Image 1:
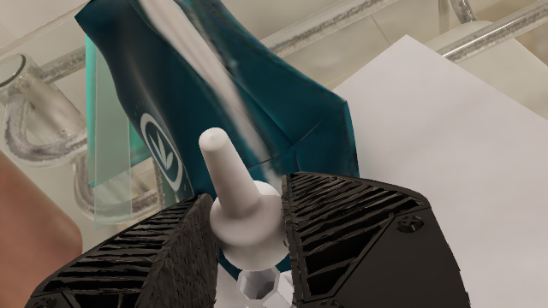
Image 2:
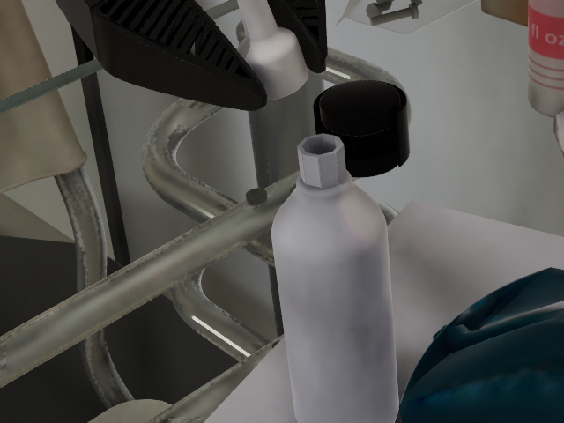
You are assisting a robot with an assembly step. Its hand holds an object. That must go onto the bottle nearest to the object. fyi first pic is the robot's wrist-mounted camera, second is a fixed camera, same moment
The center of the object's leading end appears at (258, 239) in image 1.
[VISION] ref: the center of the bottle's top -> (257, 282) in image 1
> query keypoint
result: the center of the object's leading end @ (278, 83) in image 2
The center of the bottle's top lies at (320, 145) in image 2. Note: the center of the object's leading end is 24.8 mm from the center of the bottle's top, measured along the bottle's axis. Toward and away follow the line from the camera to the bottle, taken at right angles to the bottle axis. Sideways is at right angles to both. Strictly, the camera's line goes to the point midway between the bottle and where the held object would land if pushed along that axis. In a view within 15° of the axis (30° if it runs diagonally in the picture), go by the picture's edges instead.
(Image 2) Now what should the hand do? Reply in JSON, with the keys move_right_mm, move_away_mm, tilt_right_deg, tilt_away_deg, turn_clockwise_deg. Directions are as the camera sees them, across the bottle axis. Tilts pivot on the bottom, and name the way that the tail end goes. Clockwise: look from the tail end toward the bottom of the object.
{"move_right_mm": 10.8, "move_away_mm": 2.9, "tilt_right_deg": 9, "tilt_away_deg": 4, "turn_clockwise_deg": 0}
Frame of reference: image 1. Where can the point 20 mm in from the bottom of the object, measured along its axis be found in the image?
(239, 196)
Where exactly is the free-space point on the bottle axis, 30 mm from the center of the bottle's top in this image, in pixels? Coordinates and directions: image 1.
(212, 232)
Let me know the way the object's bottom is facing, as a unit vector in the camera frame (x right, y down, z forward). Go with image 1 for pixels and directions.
[0.21, 0.61, 0.76]
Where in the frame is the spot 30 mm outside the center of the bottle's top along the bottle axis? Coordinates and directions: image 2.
(311, 59)
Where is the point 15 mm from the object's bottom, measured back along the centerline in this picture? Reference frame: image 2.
(264, 41)
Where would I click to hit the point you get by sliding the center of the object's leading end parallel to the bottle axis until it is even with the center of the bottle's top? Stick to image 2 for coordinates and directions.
(286, 153)
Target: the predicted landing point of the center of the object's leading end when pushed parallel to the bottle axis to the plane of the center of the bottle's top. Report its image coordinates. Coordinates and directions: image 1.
(292, 280)
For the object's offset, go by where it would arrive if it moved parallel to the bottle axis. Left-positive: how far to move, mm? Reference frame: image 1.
7.9 mm
